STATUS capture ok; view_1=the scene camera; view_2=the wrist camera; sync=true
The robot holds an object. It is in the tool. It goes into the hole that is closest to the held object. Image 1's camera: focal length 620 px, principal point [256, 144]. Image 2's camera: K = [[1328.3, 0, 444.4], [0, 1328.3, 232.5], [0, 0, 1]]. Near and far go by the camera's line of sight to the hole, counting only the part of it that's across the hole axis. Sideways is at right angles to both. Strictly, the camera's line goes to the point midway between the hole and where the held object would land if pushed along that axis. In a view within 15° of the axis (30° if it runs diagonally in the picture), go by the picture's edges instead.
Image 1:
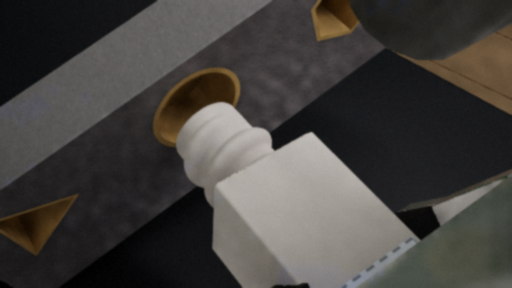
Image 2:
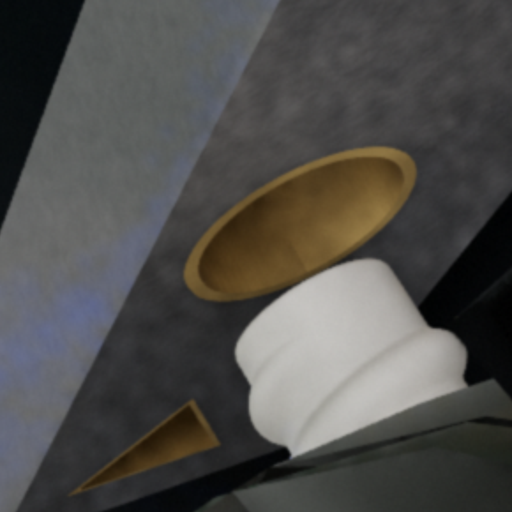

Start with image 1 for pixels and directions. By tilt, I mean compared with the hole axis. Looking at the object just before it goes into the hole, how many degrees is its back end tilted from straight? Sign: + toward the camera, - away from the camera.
-2°
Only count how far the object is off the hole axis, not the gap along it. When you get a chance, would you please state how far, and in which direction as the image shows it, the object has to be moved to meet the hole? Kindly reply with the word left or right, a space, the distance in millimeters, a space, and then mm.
right 2 mm
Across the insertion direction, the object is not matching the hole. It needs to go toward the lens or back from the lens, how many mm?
Back from the lens, 3 mm.
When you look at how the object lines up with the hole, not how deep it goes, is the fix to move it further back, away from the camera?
Yes
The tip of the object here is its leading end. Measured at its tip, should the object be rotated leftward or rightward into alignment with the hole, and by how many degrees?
Rightward, 2°
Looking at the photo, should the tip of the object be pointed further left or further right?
It should be pointed further right.
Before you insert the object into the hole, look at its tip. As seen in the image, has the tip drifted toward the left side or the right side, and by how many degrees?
The left side, 2 degrees
